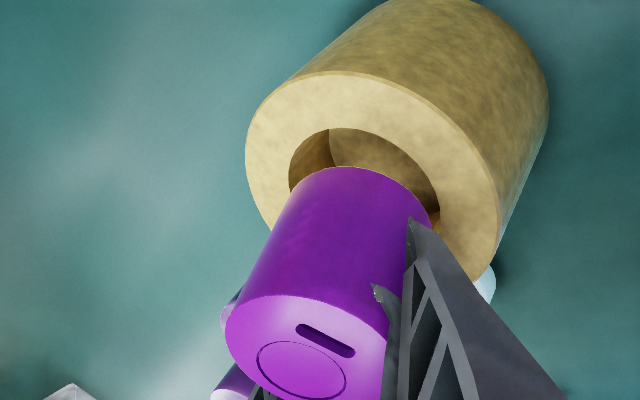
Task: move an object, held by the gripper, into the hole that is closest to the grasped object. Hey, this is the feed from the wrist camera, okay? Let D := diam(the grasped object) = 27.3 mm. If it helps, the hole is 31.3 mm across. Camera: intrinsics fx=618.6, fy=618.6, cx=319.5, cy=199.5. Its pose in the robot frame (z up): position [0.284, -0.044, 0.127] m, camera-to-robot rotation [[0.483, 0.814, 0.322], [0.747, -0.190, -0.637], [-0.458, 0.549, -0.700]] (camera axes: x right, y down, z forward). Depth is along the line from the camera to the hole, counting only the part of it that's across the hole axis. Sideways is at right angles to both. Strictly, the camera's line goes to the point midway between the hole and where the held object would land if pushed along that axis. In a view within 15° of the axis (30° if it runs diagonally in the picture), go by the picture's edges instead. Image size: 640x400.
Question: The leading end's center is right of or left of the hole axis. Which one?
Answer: Right

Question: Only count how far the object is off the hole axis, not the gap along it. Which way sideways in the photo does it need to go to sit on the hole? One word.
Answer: left

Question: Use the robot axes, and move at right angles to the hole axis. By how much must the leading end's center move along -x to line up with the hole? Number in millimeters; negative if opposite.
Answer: 2

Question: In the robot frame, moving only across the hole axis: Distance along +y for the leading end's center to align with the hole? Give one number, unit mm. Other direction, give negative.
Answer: -1

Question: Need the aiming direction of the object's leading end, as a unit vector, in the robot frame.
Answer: [-0.14, -0.14, -0.98]

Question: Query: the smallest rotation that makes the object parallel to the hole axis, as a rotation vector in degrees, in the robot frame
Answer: [8, -8, 0]

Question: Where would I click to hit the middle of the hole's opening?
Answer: (360, 201)

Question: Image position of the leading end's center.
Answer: (357, 226)

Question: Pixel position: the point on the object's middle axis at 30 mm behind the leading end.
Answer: (310, 359)

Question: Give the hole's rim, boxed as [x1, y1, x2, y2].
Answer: [288, 128, 440, 267]

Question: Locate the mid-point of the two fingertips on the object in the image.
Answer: (333, 244)

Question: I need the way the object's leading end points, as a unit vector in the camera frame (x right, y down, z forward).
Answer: [0.27, -0.62, 0.73]

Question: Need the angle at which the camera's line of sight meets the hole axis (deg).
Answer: 43 degrees

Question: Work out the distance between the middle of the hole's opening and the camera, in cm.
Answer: 11.7 cm

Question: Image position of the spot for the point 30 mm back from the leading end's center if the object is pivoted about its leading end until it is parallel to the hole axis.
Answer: (273, 342)

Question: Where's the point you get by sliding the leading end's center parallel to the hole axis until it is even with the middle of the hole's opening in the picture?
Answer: (369, 209)

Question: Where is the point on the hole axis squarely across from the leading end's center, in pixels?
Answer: (347, 218)

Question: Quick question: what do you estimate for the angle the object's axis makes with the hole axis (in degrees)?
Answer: 11 degrees
